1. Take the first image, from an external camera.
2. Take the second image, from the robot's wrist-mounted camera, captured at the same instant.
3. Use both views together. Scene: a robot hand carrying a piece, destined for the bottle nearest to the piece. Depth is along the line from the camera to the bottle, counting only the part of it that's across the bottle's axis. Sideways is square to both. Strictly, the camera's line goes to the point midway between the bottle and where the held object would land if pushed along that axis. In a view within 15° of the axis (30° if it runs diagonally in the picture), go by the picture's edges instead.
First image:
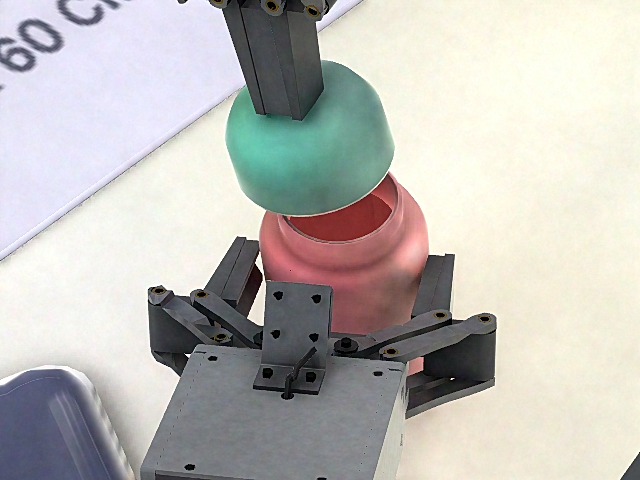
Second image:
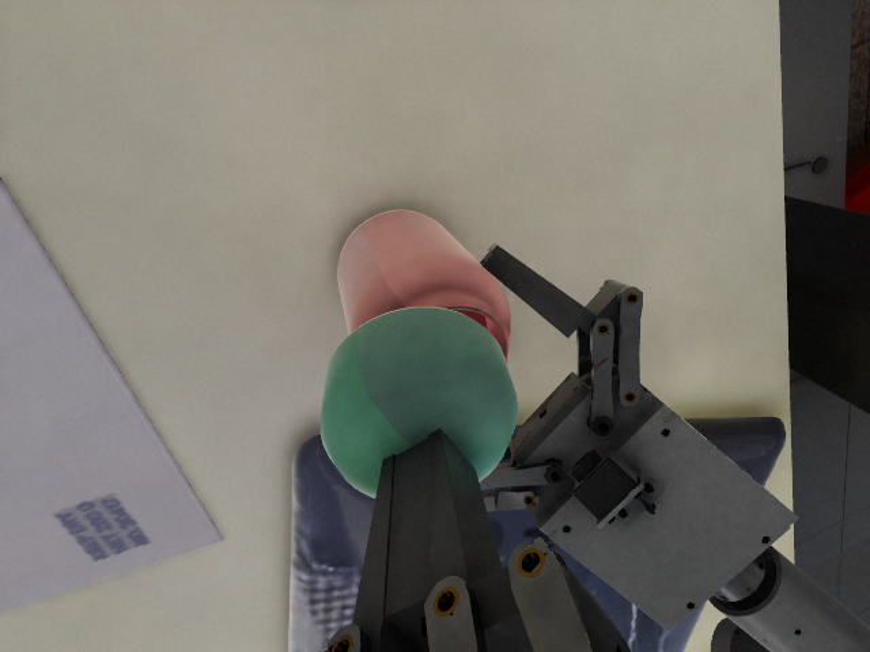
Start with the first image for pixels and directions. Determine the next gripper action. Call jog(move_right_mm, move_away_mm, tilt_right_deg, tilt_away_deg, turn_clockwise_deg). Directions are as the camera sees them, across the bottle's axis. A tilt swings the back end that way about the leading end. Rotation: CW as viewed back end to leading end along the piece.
jog(8.1, -14.7, 8, -5, 0)
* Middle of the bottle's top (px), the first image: (338,198)
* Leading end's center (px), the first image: (316,160)
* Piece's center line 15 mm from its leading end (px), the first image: (308,137)
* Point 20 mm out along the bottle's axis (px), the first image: (335,168)
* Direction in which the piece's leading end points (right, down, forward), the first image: [0.23, 0.67, 0.70]
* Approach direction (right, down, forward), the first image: [0.08, 0.63, 0.77]
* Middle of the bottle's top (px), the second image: (448,362)
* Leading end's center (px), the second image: (415,382)
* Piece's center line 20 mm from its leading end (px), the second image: (419,415)
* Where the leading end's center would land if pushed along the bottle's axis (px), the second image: (410,369)
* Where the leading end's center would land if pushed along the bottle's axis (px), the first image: (317,176)
